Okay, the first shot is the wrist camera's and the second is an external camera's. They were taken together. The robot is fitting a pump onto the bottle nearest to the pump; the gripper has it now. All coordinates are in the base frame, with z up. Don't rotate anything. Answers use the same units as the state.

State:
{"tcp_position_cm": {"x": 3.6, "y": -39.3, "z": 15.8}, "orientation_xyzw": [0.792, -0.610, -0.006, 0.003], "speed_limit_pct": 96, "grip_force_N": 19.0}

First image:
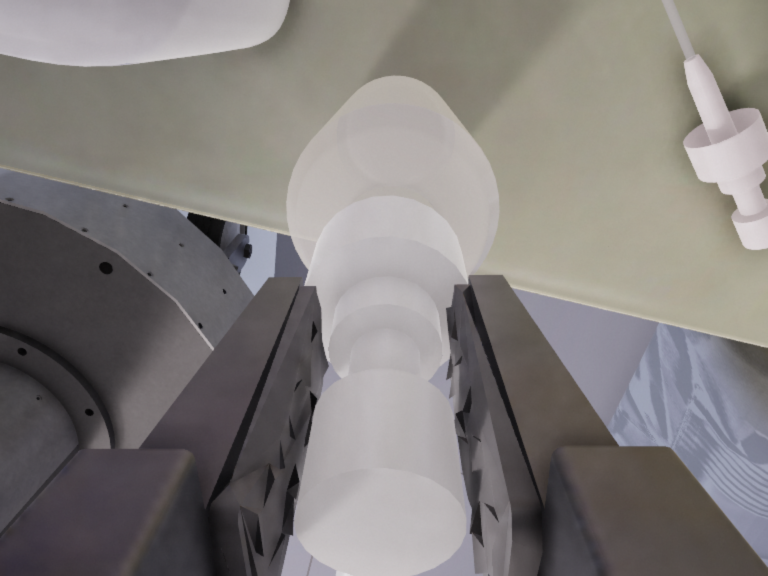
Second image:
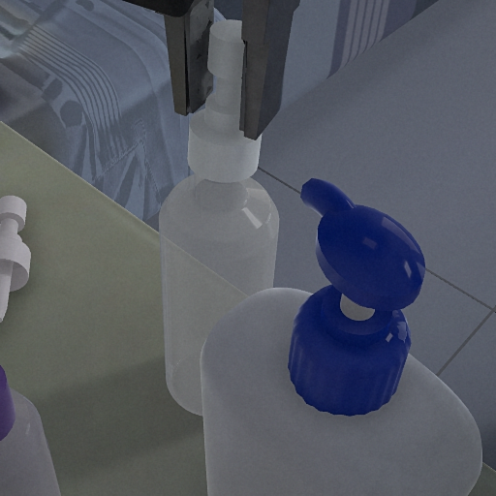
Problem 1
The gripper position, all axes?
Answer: {"x": 3.6, "y": -39.3, "z": 15.8}
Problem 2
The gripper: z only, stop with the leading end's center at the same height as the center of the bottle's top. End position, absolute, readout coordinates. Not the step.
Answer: {"x": 3.6, "y": -39.3, "z": 14.3}
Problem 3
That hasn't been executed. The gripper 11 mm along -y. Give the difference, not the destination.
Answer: {"x": 0.0, "y": -1.1, "z": 0.0}
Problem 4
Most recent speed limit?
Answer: 96%
